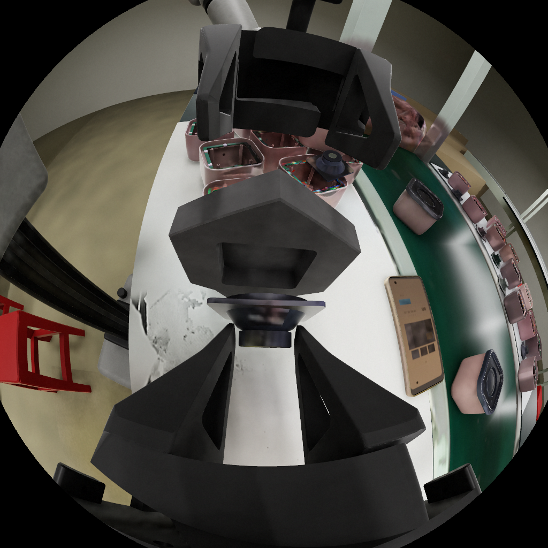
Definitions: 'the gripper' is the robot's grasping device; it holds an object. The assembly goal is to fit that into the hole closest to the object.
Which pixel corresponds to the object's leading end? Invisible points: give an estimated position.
(266, 302)

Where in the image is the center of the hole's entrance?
(262, 270)

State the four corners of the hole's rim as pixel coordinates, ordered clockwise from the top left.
(215, 241), (319, 251), (294, 289), (222, 284)

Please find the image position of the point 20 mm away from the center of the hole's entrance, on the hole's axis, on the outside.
(261, 301)

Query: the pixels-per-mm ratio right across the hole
1.6

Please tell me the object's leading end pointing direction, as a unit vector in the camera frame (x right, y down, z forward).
[0.02, -0.94, 0.35]

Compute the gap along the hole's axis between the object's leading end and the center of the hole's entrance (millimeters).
22.4

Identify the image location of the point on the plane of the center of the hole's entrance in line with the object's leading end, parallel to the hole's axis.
(266, 266)

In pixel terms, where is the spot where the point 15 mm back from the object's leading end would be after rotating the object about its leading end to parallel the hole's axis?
(265, 329)

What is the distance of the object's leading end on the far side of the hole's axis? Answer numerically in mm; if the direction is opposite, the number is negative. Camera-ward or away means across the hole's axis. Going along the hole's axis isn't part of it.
-5.3

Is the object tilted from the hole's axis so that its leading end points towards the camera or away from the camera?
towards

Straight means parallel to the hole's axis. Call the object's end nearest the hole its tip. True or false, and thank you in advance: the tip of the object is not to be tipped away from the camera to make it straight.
False

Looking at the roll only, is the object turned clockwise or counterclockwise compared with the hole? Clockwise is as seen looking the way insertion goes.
counterclockwise

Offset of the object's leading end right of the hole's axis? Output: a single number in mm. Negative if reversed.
2.4

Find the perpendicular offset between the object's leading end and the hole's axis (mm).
5.8
